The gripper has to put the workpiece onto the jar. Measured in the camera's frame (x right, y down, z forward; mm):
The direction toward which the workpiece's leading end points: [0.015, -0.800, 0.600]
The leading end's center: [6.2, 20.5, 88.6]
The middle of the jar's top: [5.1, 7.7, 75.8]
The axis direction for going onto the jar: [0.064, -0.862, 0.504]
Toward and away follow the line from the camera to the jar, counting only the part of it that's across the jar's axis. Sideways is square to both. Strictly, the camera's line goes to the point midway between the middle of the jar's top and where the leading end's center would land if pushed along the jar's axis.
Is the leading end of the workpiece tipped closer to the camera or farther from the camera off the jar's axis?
farther

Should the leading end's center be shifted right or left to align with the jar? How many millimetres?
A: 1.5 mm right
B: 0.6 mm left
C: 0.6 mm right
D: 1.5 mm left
B

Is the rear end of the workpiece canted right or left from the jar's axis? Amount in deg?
right, 3.1 degrees

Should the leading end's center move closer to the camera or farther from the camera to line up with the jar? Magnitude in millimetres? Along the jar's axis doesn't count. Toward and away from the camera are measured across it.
closer, 17.5 mm
